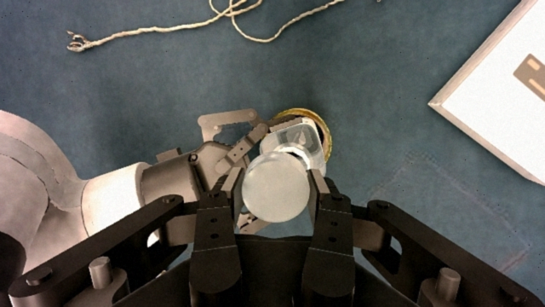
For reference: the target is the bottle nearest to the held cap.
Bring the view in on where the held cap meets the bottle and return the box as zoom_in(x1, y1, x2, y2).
zoom_in(240, 130, 350, 240)
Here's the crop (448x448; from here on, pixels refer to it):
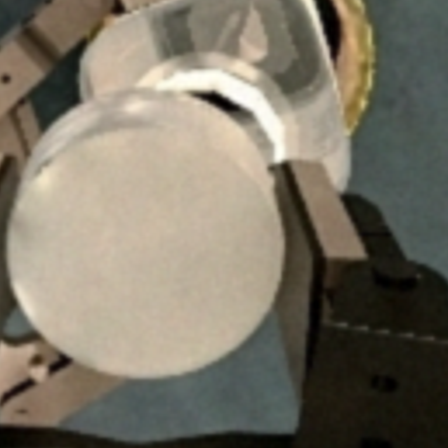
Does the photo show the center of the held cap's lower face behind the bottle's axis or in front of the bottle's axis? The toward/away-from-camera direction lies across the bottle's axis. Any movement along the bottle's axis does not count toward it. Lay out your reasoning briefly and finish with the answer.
Leading end at (145, 209), bottle at (197, 168)
Gap along the axis ≈ 41.0 mm
Pushed straight on, it lands at (174, 145)
Its miss has a component of 12.6 px toward the viewer
Scale that way ≈ 4.85 px/mm
Offset = 12.6 / 4.85 = 2.6 mm
Answer: In front
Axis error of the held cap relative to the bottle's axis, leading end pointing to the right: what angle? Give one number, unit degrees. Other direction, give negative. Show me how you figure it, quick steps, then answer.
Leading end at (145, 209)
10 mm back along its center line: (144, 235)
If it were straight, that would be at (136, 230)
The difference has a component of 9.2 px to the right
At about 6.68 px/mm, that's 9.2 / 6.68 = 1.4 mm
Its back end leans asin(1.4 / 10) = 8° that way, so its leading end points to the left
Answer: -8
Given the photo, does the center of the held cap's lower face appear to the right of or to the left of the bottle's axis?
Left
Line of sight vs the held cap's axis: 23 deg
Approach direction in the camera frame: [0.15, -0.20, 0.97]
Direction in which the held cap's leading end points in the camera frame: [0.03, -0.28, 0.96]
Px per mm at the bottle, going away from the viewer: 4.8
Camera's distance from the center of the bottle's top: 20.3 cm
